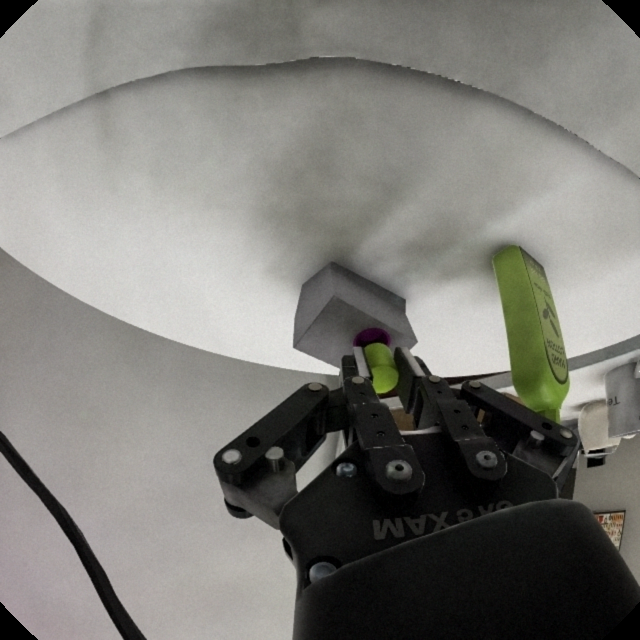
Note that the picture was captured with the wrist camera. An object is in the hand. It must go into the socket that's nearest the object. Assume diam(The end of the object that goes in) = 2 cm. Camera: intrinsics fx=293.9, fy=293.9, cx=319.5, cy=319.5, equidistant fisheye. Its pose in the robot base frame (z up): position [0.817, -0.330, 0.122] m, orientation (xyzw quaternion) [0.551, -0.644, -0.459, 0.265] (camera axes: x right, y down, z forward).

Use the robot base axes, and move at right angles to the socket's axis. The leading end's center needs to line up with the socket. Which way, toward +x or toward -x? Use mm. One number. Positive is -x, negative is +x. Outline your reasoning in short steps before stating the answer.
Move to the right ≈ 0.0 mm, along [0.01, -0.95, -0.32]
Move further from the camera ≈ 1.9 mm, along [-0.92, -0.14, 0.38]
x: 0.0 × 0.01 + 1.9 × -0.92 = -1.7 mm
Answer: 1.7
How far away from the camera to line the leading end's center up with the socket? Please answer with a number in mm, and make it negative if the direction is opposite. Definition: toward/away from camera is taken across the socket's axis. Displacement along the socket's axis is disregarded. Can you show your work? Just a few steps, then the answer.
Leading end at (375,356), socket at (372,342)
Gap along the axis ≈ 15.0 mm
Pushed straight in, it lands at (371,340)
Its miss has a component of 2.2 px nearer to the camera
Scale that way ≈ 1.15 px/mm
Offset = 2.2 / 1.15 = 1.9 mm
Answer: 1.9
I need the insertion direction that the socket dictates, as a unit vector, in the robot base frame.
[-0.40, 0.29, -0.87]
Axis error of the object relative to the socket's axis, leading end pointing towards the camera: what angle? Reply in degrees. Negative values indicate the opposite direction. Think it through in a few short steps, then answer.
If it were straight, the object would be seen about 45° from end-on
It's seen about 34° from end-on
Its back end leans 45 - 34 = 11° nearer to the camera, so its leading end points further from the camera
Answer: -11
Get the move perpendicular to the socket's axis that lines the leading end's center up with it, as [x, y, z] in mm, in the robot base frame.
[-1.8, -0.2, 0.7]
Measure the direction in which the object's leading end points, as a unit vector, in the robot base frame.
[-0.57, 0.28, -0.77]
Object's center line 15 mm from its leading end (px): (379,370)
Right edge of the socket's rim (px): (388,338)
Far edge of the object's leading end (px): (378,369)
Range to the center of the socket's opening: 19.1 cm
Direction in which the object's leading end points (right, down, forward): [0.00, -0.42, 0.91]
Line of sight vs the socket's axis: 42°
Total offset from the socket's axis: 1.9 mm
